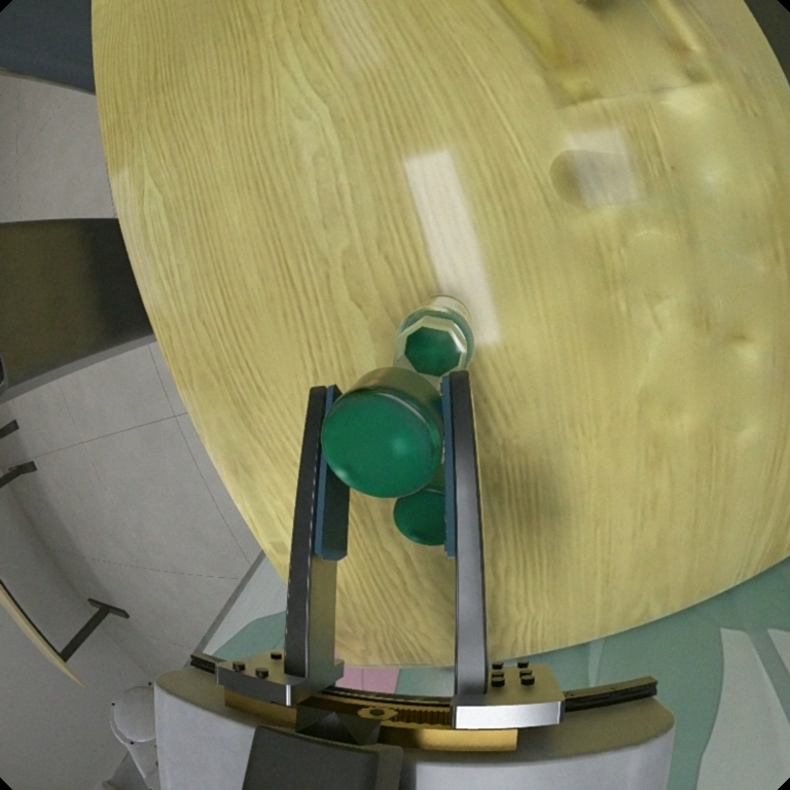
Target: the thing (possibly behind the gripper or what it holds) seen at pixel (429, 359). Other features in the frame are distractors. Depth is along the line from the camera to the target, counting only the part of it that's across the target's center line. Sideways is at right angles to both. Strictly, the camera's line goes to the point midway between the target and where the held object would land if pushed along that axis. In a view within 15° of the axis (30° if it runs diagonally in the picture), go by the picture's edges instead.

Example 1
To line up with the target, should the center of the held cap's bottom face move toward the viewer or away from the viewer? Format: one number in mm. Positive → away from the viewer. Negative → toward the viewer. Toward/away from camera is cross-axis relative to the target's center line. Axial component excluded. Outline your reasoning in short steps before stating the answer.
Leading end at [394, 416], target at [429, 359]
Gap along the axis ≈ 25.2 mm
Pushed straight on, it lands at [405, 391]
Its miss has a component of 39.3 px away from the viewer
Scale that way ≈ 2.47 px/mm
Offset = 39.3 / 2.47 = 15.9 mm
Answer: -15.9
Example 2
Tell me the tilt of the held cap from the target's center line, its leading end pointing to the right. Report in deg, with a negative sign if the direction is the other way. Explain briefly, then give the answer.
Leading end at [394, 416]
20 mm back along its center line: [381, 443]
If it were straight, that would be at [381, 443]
The difference has a component of 0.3 px to the left
At about 3.54 px/mm, that's 0.3 / 3.54 = 0.1 mm
Its tail end leans asin(0.1 / 20) = 0° that way
Answer: 0
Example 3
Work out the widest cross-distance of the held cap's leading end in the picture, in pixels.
103 px
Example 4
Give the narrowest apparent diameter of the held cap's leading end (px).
93 px
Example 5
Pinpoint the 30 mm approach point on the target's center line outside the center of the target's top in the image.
[420, 383]
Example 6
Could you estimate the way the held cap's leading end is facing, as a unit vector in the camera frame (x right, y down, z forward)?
[0.18, -0.33, 0.93]
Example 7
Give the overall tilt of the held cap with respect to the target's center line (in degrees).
0°
